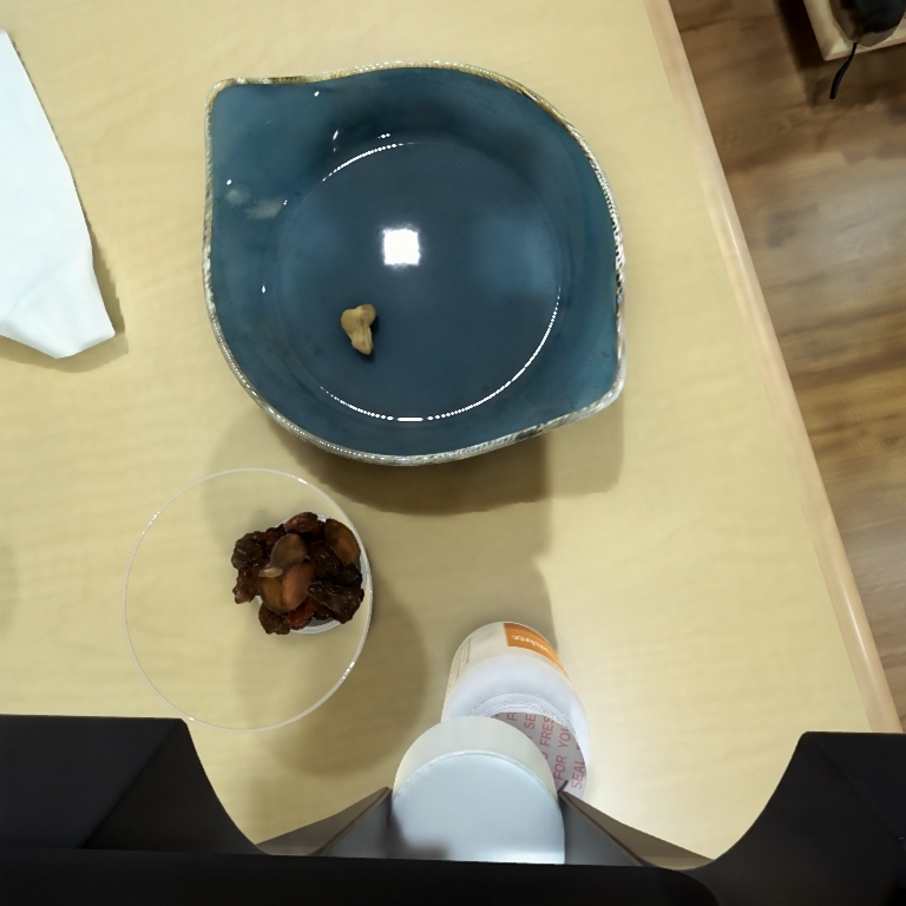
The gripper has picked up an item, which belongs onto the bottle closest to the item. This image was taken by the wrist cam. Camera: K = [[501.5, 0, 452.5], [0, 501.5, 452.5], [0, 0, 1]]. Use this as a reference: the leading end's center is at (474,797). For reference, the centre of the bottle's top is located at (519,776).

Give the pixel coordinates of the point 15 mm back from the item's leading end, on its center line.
(475,837)
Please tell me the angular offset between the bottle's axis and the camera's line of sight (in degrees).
26°
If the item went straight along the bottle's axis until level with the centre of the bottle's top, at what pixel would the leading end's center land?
(474,786)
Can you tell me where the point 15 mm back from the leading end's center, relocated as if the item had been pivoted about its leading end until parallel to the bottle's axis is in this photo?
(473,831)
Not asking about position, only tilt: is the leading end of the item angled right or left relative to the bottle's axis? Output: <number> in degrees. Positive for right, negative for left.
-1
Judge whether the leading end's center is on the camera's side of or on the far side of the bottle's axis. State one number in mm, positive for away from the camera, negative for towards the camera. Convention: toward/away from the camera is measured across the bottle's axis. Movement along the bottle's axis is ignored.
2.2
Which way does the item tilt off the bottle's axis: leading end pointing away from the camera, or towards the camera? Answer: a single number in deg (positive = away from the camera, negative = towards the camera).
-5
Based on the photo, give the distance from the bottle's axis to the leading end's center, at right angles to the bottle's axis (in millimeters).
13.1 mm
